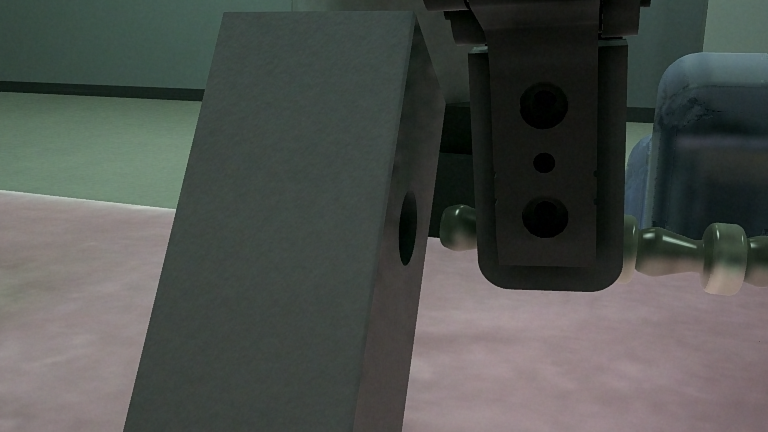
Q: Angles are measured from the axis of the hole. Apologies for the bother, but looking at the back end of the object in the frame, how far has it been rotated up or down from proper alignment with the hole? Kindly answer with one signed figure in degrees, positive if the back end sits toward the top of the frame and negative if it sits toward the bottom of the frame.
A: -1.7°

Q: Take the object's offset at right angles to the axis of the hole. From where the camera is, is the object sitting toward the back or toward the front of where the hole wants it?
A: back

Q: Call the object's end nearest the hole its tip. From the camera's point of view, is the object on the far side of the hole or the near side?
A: The far side

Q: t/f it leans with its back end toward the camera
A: false

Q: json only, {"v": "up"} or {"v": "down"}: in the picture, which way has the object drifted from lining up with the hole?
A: {"v": "up"}

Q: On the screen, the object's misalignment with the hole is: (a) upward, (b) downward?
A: (a) upward
